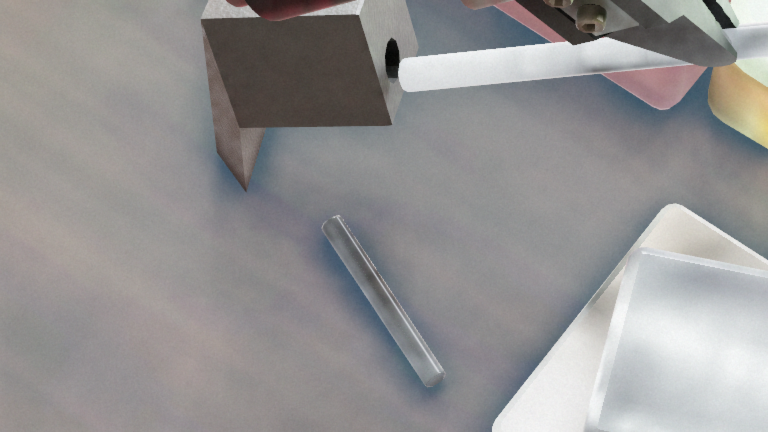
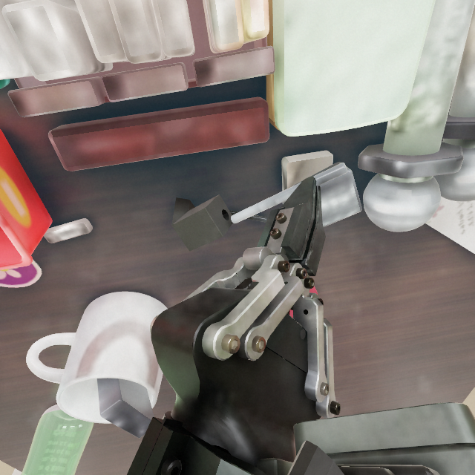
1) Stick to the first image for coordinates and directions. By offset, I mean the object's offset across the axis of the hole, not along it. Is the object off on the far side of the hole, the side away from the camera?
No
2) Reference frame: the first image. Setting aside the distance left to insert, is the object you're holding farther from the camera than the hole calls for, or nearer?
Nearer
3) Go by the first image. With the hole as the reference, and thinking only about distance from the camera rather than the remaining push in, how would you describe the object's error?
Closer to the camera than the target
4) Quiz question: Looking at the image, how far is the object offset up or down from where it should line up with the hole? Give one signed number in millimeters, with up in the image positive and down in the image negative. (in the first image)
-3 mm
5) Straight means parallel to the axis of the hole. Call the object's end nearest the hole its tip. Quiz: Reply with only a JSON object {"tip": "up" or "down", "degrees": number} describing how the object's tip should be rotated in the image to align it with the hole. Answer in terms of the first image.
{"tip": "up", "degrees": 4}
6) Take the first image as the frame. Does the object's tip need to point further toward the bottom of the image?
No
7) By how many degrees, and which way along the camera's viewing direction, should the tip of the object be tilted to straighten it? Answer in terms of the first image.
2° toward the camera
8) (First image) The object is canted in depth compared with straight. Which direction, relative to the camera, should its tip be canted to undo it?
Toward the camera
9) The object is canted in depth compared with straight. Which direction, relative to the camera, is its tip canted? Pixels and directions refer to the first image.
Away from the camera
